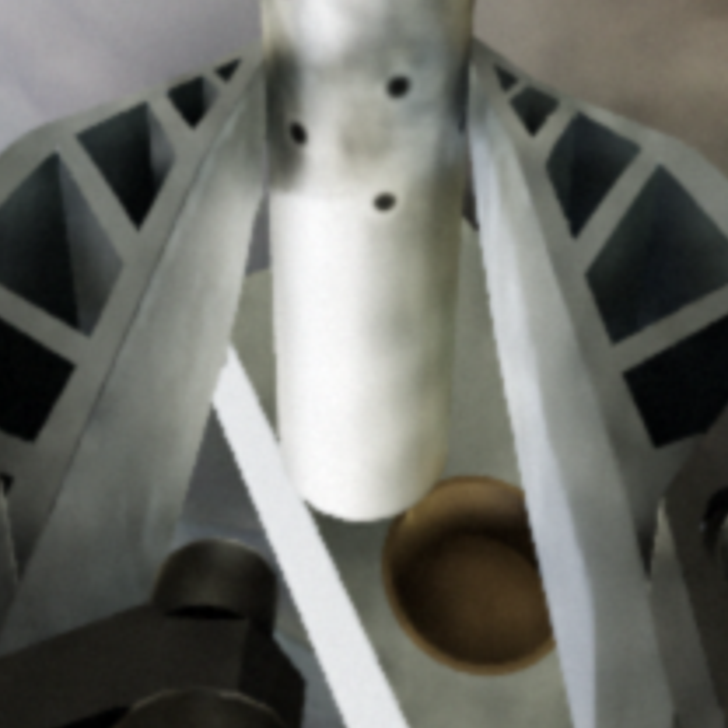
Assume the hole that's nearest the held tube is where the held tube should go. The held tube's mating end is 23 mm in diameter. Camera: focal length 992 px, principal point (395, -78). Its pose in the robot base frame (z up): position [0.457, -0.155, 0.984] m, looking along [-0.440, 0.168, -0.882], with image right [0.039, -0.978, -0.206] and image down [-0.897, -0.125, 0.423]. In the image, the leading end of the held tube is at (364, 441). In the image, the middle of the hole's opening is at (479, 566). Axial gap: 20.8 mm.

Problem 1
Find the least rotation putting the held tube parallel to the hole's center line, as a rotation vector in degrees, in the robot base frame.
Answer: [0, -1, -2]
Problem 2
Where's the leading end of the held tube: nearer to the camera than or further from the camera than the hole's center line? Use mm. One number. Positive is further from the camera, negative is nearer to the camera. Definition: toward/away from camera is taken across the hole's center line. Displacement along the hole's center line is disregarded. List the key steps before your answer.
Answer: Leading end at (364, 441), hole at (479, 566)
Gap along the axis ≈ 20.8 mm
Pushed straight in, it lands at (361, 536)
Its miss has a component of 15.4 px further from the camera
Scale that way ≈ 6.95 px/mm
Offset = 15.4 / 6.95 = 2.2 mm
Answer: 2.2
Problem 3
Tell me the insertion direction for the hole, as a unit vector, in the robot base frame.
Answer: [-1.00, 0.00, 0.00]
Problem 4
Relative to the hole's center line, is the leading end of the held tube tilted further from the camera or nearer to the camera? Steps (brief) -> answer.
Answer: If it were straight, the held tube would be seen about 36° from end-on
It's seen about 38° from end-on
Its tail end leans 38 - 36 = 2° further from the camera, so its leading end points nearer to the camera
Answer: nearer
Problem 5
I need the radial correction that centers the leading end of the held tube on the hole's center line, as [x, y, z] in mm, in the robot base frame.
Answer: [0.0, -17.4, 0.4]
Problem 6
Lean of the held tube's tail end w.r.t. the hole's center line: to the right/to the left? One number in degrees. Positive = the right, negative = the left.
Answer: -1
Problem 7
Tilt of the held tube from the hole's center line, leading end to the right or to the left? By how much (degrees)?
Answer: right, 1°
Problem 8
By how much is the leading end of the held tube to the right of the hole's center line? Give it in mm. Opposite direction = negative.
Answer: -17.3
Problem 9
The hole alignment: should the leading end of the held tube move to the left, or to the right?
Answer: right
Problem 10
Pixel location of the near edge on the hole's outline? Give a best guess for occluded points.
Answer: (476, 665)
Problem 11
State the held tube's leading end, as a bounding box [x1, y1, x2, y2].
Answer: [280, 372, 448, 521]
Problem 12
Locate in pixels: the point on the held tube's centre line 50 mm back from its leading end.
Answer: (367, 141)
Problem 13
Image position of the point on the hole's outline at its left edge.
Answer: (390, 555)
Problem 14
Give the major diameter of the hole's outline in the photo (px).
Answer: 189 px
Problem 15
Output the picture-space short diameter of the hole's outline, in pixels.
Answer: 171 px
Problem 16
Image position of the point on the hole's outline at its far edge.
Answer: (481, 483)
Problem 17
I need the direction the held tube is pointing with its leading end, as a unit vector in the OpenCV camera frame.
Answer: [-0.02, 0.91, 0.41]
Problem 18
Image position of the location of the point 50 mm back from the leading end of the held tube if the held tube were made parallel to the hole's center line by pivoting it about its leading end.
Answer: (375, 150)
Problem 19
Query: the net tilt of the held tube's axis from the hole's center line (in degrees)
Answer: 2°
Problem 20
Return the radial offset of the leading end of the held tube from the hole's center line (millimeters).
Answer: 17.4 mm
